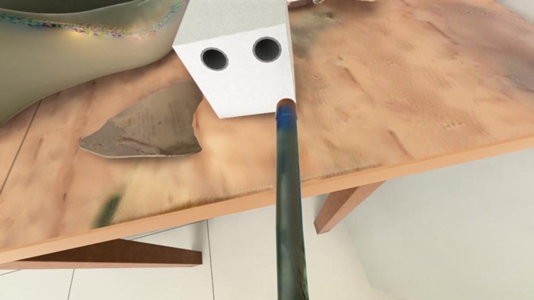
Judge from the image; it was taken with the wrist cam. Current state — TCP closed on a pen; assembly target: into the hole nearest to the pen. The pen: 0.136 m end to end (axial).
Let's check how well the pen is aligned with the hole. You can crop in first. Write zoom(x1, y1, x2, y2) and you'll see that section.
zoom(180, 0, 350, 170)
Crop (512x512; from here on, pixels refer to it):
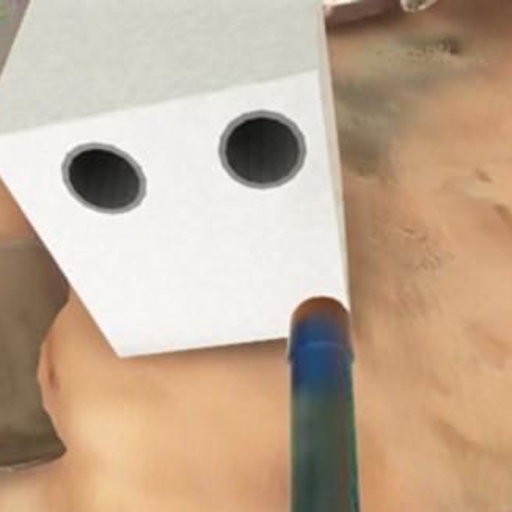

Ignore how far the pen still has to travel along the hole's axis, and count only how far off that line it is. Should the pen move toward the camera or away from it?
toward

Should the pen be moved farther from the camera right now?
No

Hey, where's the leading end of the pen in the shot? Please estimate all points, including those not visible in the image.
[319, 310]

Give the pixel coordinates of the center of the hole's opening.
[262, 152]

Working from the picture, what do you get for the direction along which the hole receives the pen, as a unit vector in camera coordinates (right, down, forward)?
[0.02, -0.87, 0.49]

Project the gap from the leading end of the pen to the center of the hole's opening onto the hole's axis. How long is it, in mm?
31.4 mm

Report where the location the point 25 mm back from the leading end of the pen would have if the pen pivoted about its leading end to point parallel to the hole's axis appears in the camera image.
[325, 472]

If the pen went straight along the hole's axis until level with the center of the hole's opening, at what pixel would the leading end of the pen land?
[314, 162]
